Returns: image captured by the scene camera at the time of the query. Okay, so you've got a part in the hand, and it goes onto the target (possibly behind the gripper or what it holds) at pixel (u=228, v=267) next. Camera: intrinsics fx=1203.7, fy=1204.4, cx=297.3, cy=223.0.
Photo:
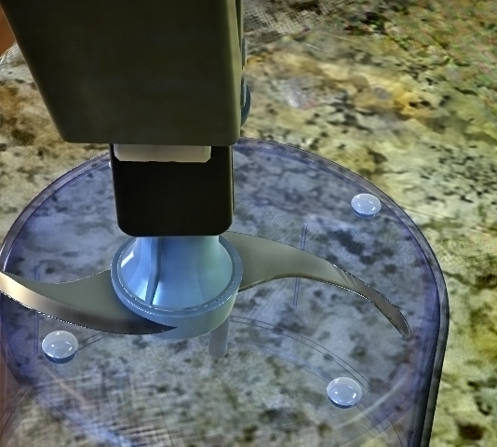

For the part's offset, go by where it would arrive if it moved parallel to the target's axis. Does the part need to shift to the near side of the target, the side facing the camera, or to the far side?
far

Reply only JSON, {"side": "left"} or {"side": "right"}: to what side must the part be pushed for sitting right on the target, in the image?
{"side": "right"}

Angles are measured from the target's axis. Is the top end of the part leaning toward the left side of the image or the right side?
Left side

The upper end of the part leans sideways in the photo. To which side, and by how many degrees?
Left, 2°
